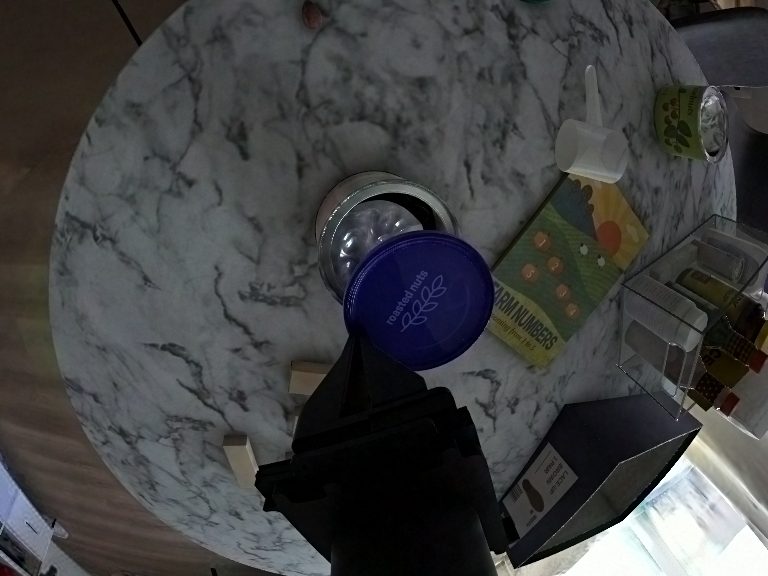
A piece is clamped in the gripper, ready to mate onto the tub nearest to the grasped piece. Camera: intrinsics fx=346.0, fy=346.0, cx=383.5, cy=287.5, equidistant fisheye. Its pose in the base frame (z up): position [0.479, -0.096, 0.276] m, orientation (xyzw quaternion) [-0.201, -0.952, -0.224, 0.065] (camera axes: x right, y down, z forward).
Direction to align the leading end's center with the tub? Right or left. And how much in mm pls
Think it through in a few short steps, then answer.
Leading end at (420, 304), tub at (392, 254)
Gap along the axis ≈ 13.9 mm
Pushed straight on, it lands at (413, 294)
Its miss has a component of 21.4 px right
Scale that way ≈ 1.66 px/mm
Offset = 21.4 / 1.66 = 12.9 mm
=> Left, 12.9 mm

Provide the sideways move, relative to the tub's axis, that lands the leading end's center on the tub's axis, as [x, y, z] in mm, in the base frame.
[2.5, -29.2, 0.0]

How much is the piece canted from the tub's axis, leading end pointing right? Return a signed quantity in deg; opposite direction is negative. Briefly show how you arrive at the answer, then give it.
Leading end at (420, 304)
10 mm back along its center line: (424, 312)
If it were straight, that would be at (425, 312)
The difference has a component of 1.4 px left
At about 1.75 px/mm, that's 1.4 / 1.75 = 0.8 mm
Its back end leans asin(0.8 / 10) = 5° that way, so its leading end points right
=> 5

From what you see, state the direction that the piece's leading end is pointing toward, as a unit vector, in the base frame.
[-0.08, 0.02, -1.00]

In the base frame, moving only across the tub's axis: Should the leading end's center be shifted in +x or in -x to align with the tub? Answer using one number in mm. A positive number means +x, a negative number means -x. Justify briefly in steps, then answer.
Move right ≈ -12.9 mm, along [-0.93, 0.36, 0.00]
Move down in the image ≈ -26.4 mm, along [0.36, 0.93, 0.00]
x: -12.9 × -0.93 + -26.4 × 0.36 = 2.5 mm
=> 2.5

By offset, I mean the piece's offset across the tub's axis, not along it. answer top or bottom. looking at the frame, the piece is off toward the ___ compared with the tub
bottom

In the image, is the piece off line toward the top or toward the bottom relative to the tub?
Toward the bottom

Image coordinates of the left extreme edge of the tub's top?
(317, 259)

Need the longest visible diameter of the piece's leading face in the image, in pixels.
152 px

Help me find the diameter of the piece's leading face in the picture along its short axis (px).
131 px

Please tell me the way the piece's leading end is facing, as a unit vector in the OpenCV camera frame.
[-0.13, -0.41, 0.90]

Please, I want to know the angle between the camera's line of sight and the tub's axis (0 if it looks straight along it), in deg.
23 deg

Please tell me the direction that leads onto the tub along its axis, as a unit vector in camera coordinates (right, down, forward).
[-0.21, -0.40, 0.89]
